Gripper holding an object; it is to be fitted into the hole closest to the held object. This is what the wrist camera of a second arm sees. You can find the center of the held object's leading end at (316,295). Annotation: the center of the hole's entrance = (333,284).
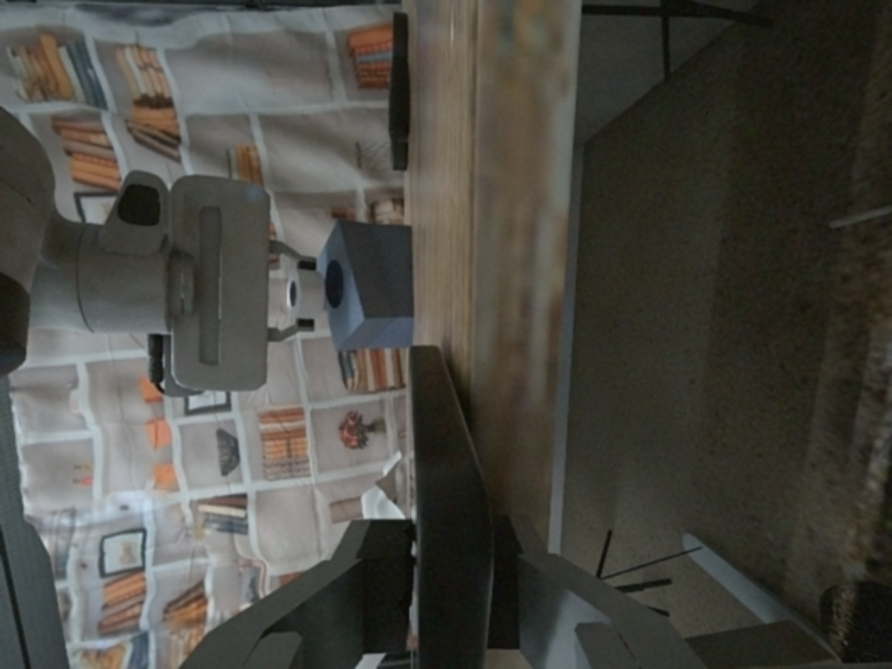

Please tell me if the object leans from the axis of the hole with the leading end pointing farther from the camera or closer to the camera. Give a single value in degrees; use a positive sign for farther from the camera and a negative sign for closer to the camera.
-1

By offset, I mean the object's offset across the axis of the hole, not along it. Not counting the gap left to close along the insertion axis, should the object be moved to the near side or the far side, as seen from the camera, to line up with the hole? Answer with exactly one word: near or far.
near

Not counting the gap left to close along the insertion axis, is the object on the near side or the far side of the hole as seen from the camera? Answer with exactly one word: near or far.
far
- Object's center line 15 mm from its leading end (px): (302,294)
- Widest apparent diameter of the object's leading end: 48 px
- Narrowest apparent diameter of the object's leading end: 15 px
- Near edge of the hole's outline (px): (343,284)
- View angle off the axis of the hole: 69°
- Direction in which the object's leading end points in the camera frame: [0.77, 0.00, 0.63]
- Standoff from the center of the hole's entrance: 14.7 mm
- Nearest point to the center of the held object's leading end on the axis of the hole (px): (320,283)
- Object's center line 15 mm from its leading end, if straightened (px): (302,294)
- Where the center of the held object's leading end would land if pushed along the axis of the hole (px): (329,295)
